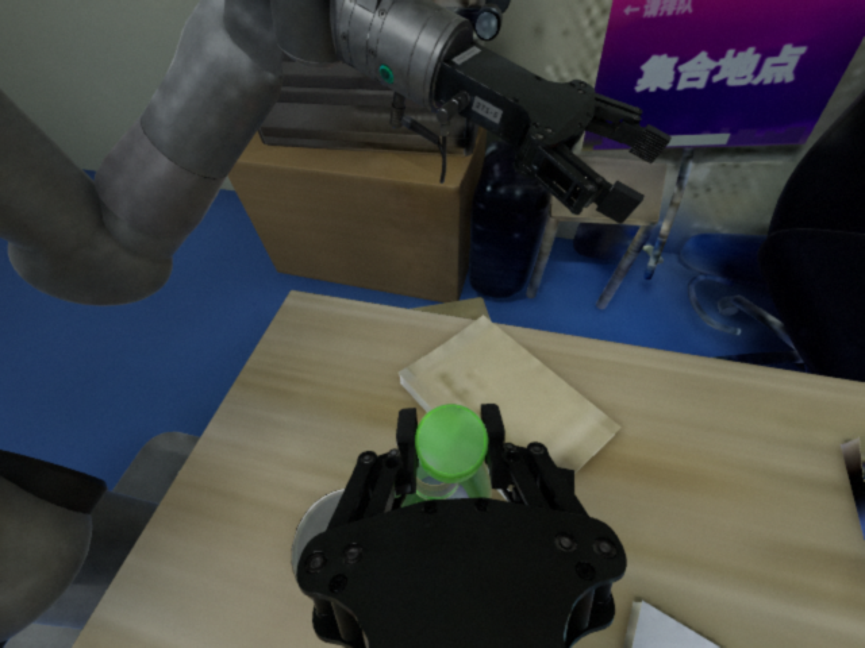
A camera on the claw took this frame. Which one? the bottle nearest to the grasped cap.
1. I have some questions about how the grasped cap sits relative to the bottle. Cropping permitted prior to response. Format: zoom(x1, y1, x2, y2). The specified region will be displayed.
zoom(370, 330, 540, 500)
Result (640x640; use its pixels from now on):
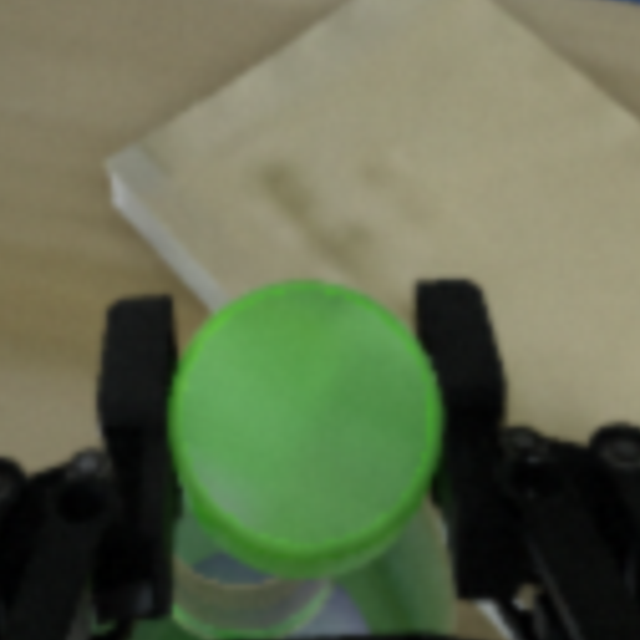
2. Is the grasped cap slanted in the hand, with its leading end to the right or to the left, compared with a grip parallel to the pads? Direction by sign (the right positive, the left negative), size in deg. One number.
0
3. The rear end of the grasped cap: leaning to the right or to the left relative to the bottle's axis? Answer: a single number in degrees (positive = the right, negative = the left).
-1
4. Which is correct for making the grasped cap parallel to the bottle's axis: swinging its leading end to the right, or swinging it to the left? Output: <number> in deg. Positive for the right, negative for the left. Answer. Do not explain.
-1
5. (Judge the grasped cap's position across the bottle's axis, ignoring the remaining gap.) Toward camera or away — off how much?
1.9 mm away from the camera.
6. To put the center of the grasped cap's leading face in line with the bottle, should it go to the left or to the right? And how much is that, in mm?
7.8 mm left
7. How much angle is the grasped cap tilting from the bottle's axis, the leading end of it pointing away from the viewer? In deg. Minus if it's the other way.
8
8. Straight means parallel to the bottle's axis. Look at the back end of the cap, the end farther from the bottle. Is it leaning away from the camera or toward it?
Toward it
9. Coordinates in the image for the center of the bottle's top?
[240, 491]
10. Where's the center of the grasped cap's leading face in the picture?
[302, 441]
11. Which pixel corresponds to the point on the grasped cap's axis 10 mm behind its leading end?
[301, 424]
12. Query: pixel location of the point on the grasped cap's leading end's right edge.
[431, 432]
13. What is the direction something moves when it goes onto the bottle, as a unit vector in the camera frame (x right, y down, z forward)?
[0.04, 0.60, 0.80]
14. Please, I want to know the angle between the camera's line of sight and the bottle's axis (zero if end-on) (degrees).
17
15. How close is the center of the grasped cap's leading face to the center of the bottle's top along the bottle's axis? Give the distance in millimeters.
11.2 mm
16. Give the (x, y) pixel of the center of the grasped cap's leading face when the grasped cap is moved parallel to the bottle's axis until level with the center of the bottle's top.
[303, 472]
